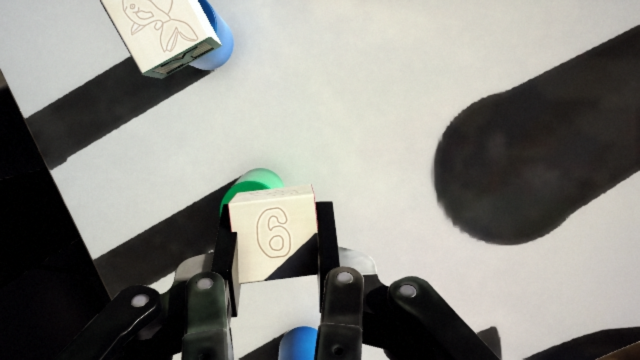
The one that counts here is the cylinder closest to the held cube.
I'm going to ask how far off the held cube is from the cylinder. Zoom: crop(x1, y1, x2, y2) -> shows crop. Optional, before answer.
crop(140, 120, 350, 330)
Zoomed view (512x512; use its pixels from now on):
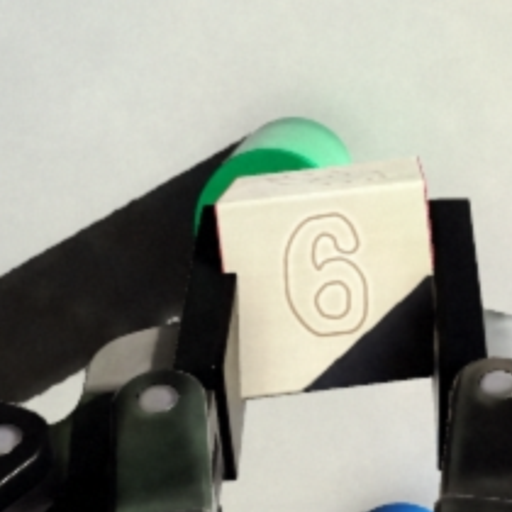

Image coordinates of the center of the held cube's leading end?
(337, 252)

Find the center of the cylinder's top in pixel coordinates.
(268, 226)

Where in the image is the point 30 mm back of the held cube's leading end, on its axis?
(331, 292)

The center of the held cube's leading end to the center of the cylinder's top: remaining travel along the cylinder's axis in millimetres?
Can't tell exactly when looking along the axis: roughly 5 to 29 mm. A look from the side would settle it.

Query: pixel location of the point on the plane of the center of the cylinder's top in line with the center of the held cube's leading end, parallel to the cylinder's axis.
(342, 225)

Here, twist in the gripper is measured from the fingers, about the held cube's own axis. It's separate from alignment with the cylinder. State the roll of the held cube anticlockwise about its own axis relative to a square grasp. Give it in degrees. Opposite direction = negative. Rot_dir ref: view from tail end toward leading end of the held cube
5

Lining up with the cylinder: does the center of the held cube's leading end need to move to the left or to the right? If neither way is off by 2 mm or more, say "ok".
left

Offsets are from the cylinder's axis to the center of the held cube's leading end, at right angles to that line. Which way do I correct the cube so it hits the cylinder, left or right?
left

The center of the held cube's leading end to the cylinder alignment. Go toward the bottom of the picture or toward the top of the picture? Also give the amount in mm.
down, 0.1 mm

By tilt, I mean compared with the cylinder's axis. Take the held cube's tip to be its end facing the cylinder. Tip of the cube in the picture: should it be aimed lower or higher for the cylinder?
higher

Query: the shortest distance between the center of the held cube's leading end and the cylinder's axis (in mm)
13.6 mm
